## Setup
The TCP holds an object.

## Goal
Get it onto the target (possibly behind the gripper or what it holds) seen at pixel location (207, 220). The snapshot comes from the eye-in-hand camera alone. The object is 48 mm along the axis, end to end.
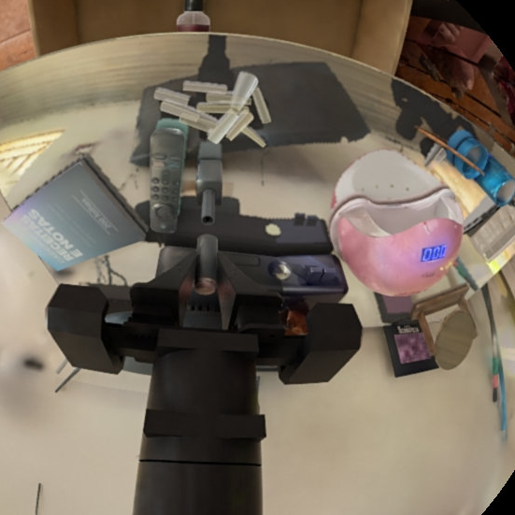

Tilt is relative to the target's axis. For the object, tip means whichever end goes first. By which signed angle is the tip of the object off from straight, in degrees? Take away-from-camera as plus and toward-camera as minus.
-7°

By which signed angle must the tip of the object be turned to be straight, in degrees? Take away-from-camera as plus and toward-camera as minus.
+7°

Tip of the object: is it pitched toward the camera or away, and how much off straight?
Toward, 7°
